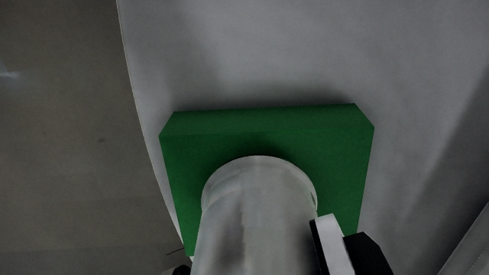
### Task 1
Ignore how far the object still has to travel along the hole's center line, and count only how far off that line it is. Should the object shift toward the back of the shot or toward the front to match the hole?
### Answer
Toward the back
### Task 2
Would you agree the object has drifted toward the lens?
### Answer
Yes
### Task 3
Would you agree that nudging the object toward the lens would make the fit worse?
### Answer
Yes
